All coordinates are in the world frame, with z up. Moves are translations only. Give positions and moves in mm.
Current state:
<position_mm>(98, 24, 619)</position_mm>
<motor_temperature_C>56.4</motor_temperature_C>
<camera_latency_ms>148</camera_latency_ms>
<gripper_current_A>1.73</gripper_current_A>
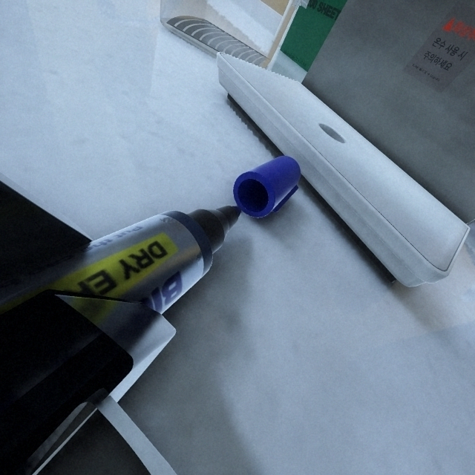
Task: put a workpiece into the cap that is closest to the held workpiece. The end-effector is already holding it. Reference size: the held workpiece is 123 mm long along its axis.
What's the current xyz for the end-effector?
(98, 24, 619)
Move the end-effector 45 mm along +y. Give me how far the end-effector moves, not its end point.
(0, 45, 0)
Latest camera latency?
148 ms
